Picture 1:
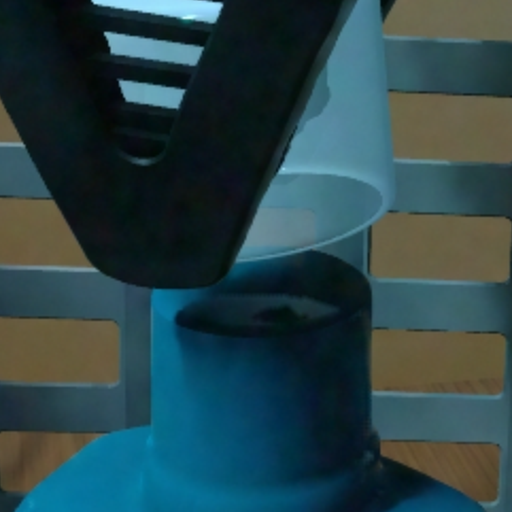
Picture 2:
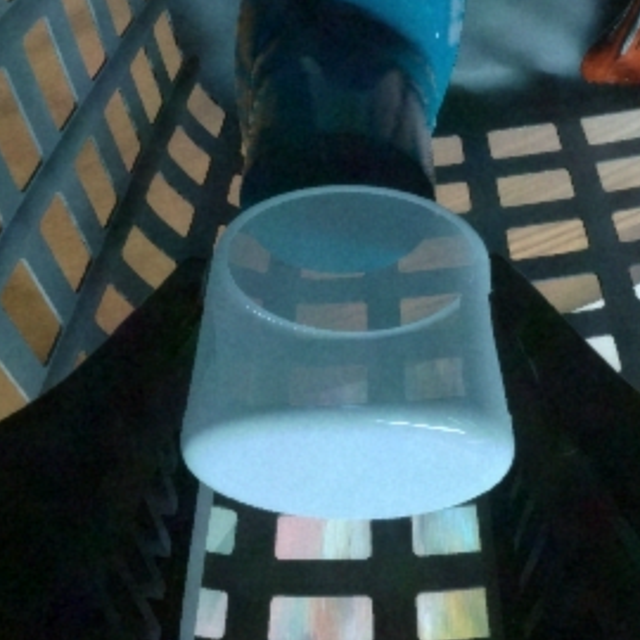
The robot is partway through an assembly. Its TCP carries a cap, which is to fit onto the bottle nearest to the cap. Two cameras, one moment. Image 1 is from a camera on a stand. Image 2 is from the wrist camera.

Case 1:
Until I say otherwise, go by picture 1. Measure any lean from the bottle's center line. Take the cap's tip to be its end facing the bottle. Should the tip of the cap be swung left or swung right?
It should be swung left.

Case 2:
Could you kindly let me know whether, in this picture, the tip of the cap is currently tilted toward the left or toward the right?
The tip is tilted toward the right.

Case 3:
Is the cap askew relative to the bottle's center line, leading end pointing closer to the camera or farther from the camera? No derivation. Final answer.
closer

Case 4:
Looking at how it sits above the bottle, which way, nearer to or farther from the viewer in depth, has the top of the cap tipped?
Away from the viewer
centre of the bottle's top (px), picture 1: (263, 282)
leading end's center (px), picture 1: (255, 212)
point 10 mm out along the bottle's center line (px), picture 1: (262, 203)
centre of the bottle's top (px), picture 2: (337, 215)
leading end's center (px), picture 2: (350, 270)
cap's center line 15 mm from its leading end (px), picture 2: (348, 380)
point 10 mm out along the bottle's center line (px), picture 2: (334, 272)
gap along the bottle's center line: 10 mm
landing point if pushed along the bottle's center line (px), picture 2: (352, 217)
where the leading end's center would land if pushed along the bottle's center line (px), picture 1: (255, 288)
